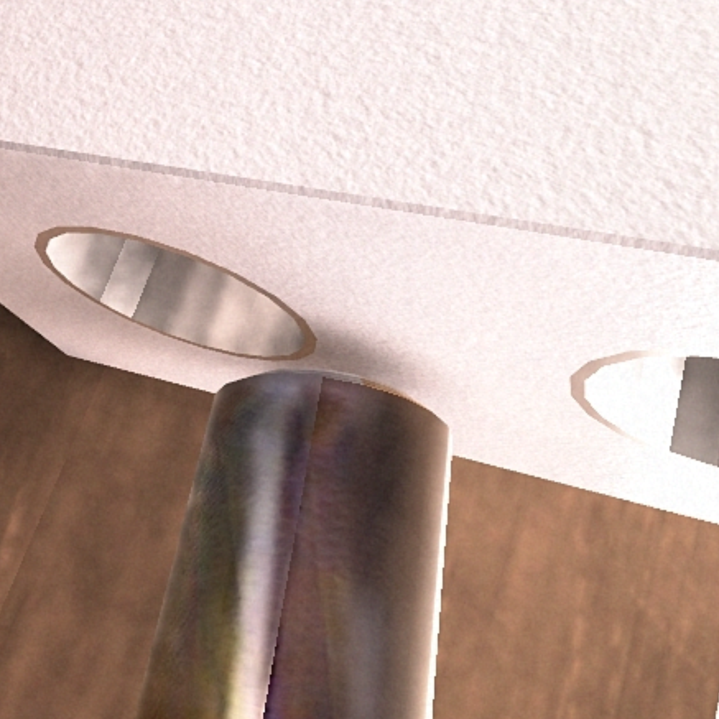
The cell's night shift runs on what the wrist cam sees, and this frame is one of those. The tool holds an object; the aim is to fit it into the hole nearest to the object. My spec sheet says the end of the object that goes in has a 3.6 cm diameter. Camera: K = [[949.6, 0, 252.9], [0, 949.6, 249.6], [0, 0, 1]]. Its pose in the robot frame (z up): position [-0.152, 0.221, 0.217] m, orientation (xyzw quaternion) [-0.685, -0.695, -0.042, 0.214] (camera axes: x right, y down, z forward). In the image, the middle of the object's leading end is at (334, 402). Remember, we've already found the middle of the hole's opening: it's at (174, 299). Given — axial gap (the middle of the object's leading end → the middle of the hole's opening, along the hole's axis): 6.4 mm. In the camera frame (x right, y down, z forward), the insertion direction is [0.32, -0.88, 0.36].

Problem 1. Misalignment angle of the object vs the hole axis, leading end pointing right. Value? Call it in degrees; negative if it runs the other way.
-7.2

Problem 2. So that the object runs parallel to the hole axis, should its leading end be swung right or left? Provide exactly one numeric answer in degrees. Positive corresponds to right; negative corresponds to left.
7.2

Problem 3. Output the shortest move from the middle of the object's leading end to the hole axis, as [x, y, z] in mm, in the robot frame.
[-10.0, -24.6, -7.3]

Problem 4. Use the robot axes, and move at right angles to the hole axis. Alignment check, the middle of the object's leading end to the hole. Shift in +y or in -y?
-y

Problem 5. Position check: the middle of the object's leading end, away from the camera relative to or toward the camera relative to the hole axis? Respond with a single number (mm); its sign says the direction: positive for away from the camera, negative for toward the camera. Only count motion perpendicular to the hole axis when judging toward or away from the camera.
0.7

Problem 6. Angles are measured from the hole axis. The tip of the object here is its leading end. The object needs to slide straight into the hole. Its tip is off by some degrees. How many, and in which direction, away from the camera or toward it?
6.7 degrees, away from the camera.

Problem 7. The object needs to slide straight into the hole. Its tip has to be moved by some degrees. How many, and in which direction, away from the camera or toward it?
6.7 degrees, toward the camera.

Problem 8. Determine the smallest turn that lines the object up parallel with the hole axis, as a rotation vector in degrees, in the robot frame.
[3, 8, -5]
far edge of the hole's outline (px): (173, 335)
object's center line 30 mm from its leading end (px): (300, 614)
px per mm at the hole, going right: 6.6
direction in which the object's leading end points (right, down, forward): [0.19, -0.87, 0.46]
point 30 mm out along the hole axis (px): (98, 492)
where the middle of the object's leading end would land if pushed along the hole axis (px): (346, 362)
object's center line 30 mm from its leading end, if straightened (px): (269, 607)
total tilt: 9.9 degrees
